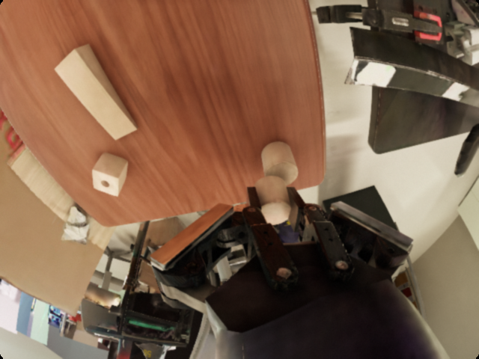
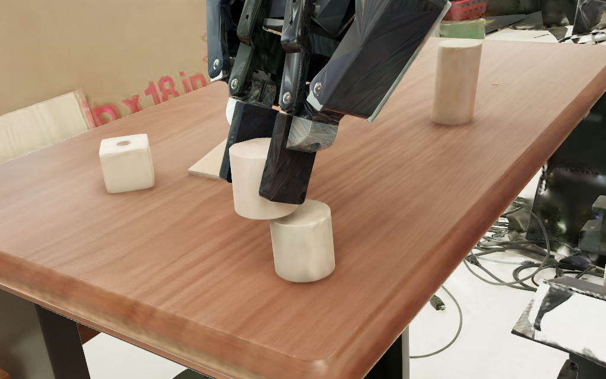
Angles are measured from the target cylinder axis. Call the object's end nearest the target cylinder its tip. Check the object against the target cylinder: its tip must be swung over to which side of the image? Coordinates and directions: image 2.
Right

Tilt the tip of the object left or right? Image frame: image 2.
Right

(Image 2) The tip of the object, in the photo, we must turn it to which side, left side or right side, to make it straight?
right

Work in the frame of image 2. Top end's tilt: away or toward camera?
away

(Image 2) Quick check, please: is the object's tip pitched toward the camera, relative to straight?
Yes

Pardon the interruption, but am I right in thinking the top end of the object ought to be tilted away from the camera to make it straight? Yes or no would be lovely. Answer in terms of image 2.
No

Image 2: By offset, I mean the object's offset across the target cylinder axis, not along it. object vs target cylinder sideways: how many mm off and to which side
15.2 mm, left

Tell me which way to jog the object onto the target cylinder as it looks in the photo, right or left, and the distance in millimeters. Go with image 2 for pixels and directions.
Right, 15.2 millimeters
